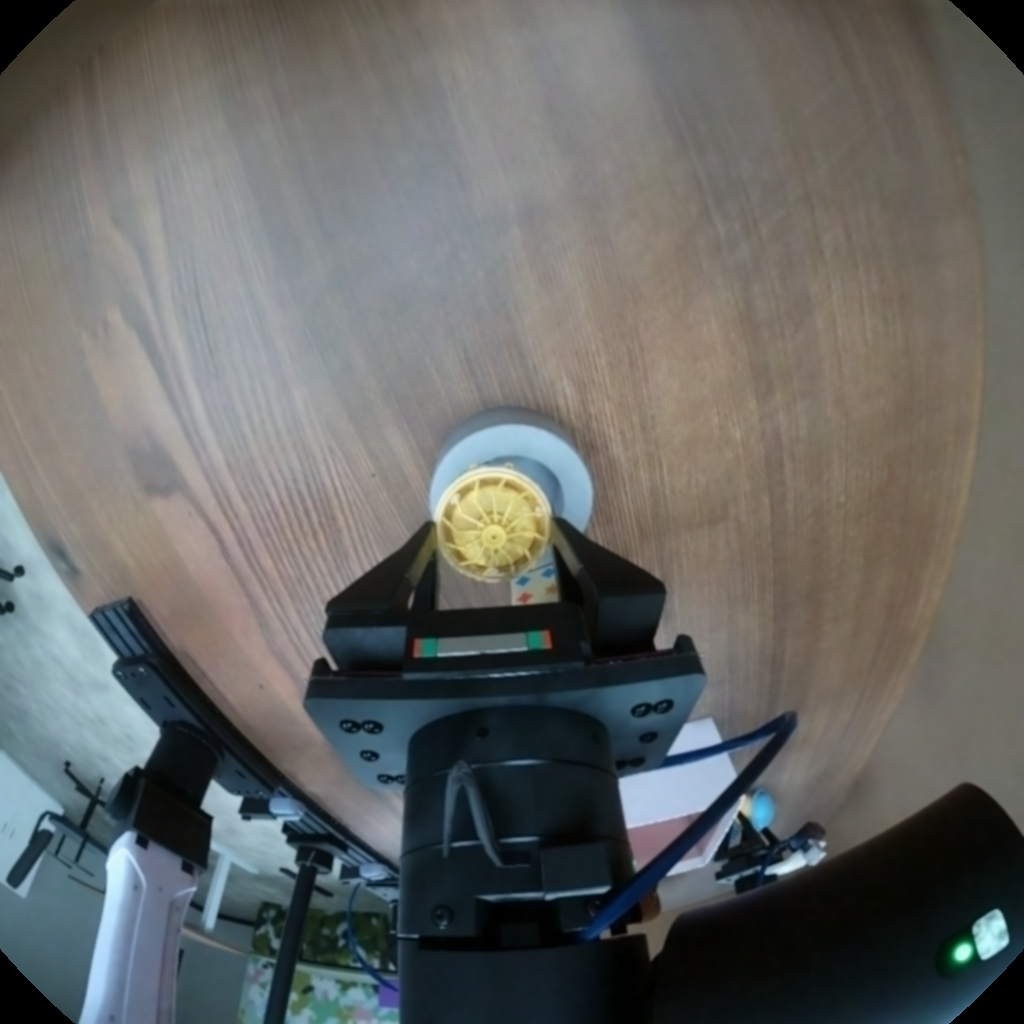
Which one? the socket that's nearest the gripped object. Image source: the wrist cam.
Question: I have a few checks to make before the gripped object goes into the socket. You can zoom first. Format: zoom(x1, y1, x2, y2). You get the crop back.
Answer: zoom(340, 370, 600, 630)
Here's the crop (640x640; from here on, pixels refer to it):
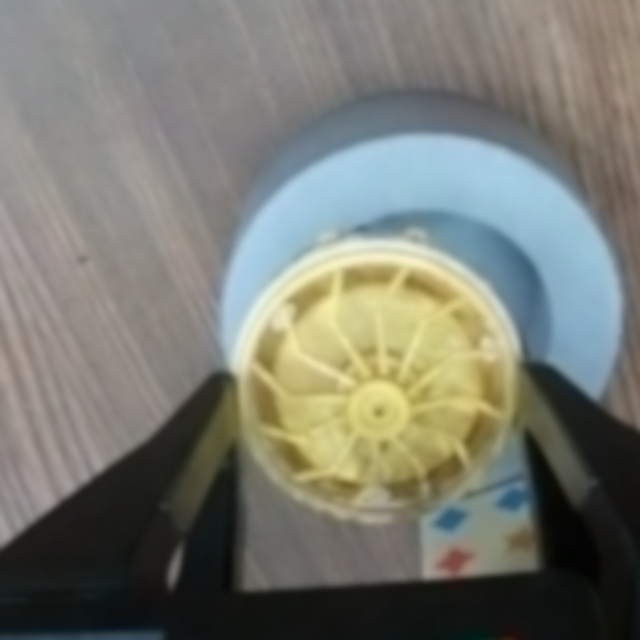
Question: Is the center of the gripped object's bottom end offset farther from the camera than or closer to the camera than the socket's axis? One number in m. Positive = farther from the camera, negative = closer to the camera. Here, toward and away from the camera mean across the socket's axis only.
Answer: -0.0012
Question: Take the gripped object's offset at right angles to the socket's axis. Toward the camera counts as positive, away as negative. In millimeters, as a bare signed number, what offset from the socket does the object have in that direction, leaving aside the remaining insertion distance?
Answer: 1.2
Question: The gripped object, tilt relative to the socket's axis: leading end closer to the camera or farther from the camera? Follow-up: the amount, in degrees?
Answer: 12.2° farther
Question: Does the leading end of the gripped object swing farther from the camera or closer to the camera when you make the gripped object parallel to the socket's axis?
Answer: Closer
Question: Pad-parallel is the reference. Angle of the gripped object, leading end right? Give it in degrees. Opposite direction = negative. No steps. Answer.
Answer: -0.1
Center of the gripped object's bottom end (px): (377, 351)
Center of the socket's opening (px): (423, 332)
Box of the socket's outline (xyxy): [292, 209, 552, 443]
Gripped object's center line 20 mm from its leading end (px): (378, 381)
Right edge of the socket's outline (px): (553, 323)
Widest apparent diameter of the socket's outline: 260 px
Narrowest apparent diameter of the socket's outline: 232 px
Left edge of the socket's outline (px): (292, 341)
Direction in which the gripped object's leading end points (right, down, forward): [-0.05, -0.26, 0.96]
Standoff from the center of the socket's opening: 0.0090 m
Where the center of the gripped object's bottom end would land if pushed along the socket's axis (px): (376, 330)
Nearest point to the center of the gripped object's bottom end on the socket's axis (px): (425, 353)
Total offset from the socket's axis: 0.0093 m
